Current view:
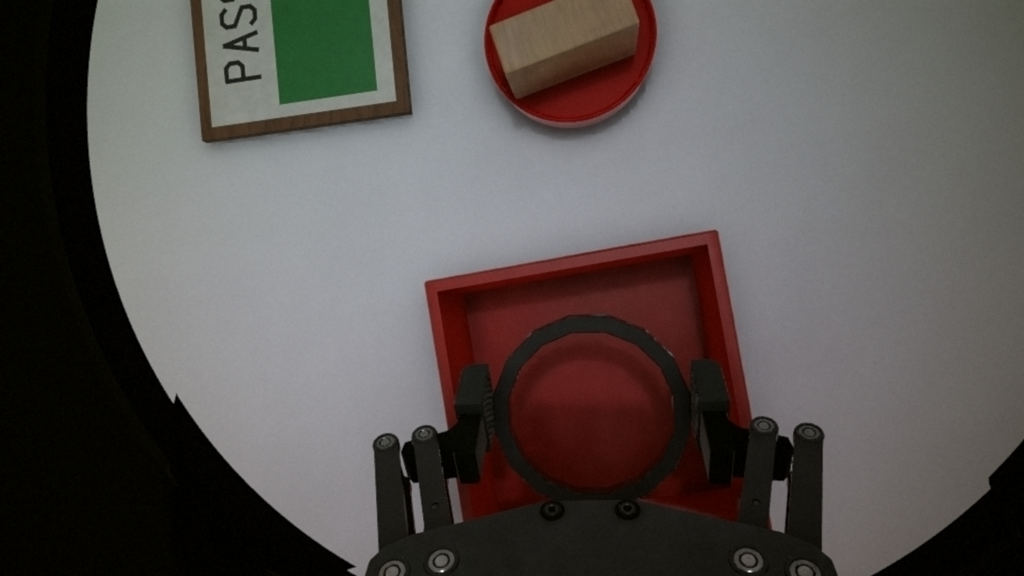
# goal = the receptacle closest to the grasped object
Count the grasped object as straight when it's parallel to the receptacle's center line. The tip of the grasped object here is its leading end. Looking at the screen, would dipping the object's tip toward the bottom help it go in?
Yes
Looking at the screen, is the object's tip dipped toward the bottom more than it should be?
No
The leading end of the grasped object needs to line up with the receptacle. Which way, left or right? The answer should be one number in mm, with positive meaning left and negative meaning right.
-0.3
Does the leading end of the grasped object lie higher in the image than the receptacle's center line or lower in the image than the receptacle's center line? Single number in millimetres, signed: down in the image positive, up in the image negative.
0.3
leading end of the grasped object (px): [590, 409]
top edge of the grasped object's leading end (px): [590, 312]
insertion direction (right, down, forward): [0.13, 0.02, 0.99]
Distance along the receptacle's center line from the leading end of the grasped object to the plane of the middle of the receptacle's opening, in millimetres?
Unclear when looking along the axis: probably 0 to 11 mm. A side view would help.
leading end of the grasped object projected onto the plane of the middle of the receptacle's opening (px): [591, 405]
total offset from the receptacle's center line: 0.4 mm
